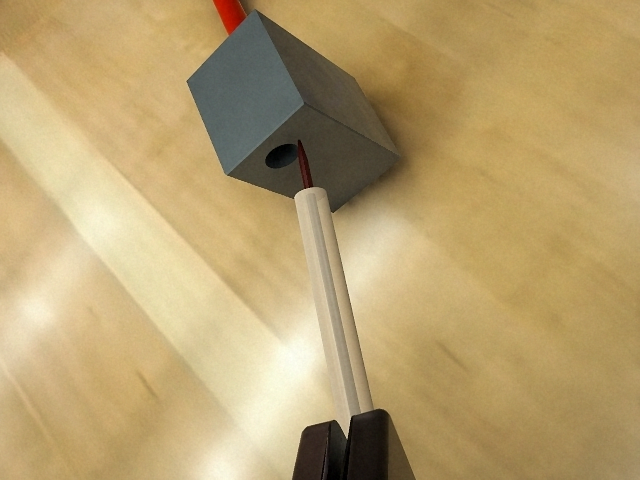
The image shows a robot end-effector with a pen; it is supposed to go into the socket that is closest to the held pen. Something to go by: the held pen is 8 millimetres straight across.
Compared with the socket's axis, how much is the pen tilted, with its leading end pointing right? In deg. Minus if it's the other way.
13

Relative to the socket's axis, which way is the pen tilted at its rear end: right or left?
Left

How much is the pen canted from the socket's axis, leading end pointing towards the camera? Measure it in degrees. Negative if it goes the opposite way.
3

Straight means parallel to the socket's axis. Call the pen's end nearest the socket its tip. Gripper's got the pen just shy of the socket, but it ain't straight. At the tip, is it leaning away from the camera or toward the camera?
Toward

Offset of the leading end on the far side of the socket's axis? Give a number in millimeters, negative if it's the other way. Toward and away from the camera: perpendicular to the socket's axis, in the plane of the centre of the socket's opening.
-5.0

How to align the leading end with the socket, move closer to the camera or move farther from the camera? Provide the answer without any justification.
Farther
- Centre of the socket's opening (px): (282, 156)
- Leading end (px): (299, 140)
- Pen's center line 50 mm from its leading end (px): (337, 328)
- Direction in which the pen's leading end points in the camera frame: [-0.19, -0.90, 0.39]
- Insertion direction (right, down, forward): [-0.38, -0.81, 0.45]
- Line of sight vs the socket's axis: 55°
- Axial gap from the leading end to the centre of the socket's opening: 1.3 mm
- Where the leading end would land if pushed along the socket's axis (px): (297, 136)
